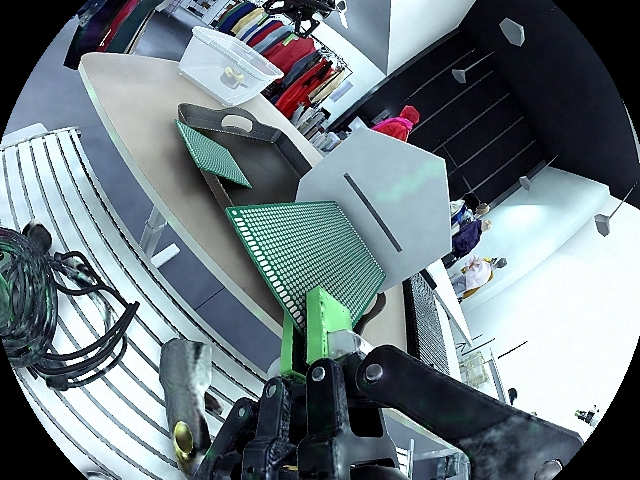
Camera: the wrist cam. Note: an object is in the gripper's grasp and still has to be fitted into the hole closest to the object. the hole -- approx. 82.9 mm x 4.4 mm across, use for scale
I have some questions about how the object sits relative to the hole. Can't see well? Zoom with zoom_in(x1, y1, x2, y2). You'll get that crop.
zoom_in(150, 110, 420, 380)
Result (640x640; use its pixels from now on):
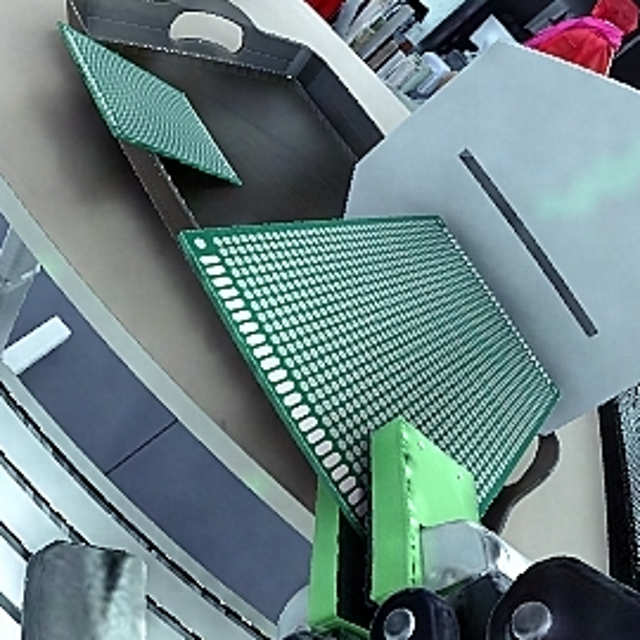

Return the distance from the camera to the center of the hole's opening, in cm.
19.9 cm

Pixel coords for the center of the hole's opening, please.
[529, 241]

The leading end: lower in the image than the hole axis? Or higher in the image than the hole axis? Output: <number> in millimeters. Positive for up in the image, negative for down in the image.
-22.7

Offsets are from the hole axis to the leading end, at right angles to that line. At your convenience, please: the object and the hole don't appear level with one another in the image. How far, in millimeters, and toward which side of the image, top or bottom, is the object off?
Toward the bottom, 22.7 mm

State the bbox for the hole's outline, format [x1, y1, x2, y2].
[457, 147, 598, 338]

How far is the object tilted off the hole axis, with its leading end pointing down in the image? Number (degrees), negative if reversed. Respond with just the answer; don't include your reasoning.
2

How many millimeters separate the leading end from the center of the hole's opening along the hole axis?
Hard to tell when looking along the axis: about 2 to 23 mm. A side view would help.

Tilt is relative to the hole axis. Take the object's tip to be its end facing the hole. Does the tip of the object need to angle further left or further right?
Further left

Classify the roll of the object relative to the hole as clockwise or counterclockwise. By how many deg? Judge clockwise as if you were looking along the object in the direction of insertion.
Counterclockwise, 1°

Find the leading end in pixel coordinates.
[498, 304]

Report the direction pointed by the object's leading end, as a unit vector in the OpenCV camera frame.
[0.46, -0.17, 0.87]

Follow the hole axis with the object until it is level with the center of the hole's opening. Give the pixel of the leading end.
[503, 300]

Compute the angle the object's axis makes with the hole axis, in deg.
4°
